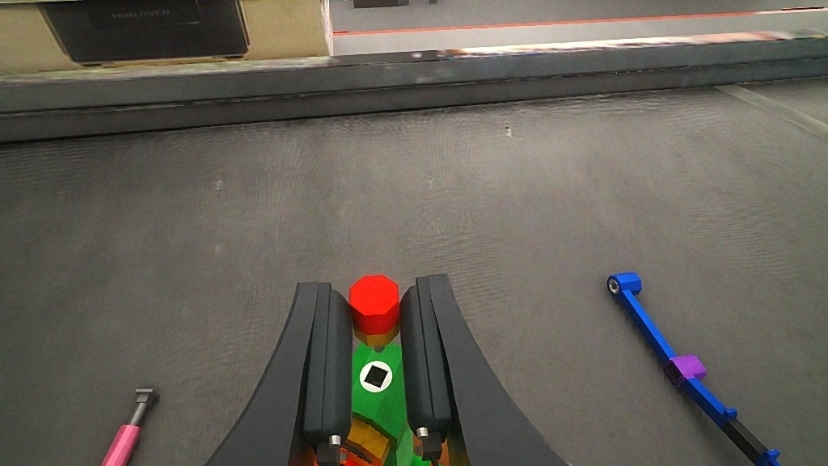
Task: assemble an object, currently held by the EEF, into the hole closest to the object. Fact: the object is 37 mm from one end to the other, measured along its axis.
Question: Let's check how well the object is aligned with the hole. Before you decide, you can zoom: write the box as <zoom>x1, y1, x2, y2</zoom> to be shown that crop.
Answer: <zoom>320, 290, 440, 410</zoom>
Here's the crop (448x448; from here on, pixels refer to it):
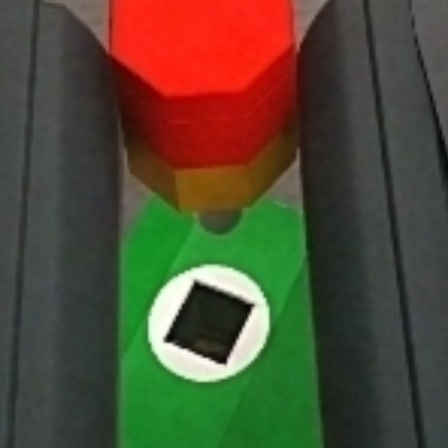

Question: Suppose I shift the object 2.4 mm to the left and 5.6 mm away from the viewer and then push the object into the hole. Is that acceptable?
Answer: Not yet. That move goes the wrong way. Shift the object 2.4 mm to the left and 5.6 mm toward the viewer. Then slide it straight in.
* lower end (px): (219, 220)
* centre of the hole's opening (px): (209, 321)
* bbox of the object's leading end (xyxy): [198, 201, 241, 240]
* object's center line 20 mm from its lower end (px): (210, 119)
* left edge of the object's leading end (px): (198, 224)
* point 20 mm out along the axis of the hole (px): (196, 228)
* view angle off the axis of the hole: 26°
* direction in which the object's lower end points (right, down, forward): [-0.02, 0.70, 0.71]
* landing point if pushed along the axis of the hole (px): (225, 270)
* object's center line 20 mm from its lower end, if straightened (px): (207, 115)
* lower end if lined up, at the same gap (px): (202, 273)
